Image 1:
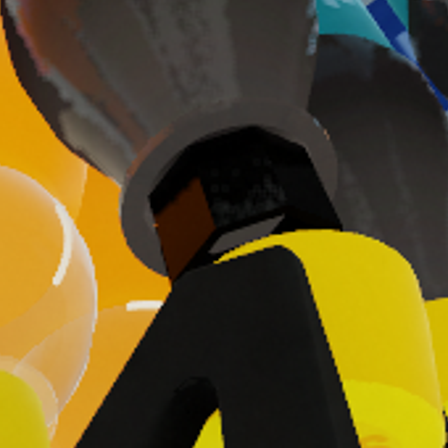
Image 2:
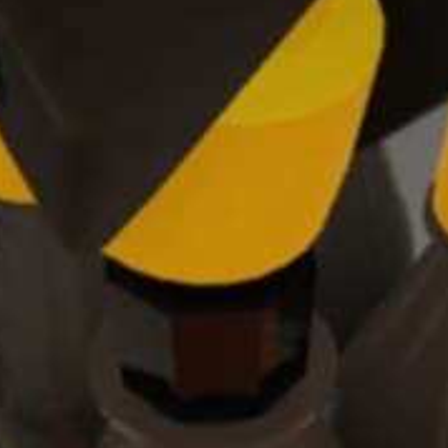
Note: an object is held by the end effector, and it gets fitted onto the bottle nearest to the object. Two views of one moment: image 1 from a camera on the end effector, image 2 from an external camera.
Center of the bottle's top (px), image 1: (263, 279)
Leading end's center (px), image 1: (303, 304)
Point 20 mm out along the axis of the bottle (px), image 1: (313, 417)
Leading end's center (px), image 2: (195, 174)
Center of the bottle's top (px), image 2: (208, 247)
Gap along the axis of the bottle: 6.3 mm
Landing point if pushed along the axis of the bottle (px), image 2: (198, 229)
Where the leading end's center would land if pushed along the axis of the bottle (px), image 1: (287, 265)
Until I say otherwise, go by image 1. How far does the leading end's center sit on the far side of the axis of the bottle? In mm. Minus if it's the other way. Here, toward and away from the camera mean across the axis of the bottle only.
-0.4
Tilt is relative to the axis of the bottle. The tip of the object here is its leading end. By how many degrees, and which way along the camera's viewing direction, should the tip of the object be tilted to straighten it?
5° away from the camera
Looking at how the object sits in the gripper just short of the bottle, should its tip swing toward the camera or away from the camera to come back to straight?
Its tip should swing 5° away from the camera.
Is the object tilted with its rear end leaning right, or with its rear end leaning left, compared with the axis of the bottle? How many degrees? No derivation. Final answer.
Left, 14 degrees
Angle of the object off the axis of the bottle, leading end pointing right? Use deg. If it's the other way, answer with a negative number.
14
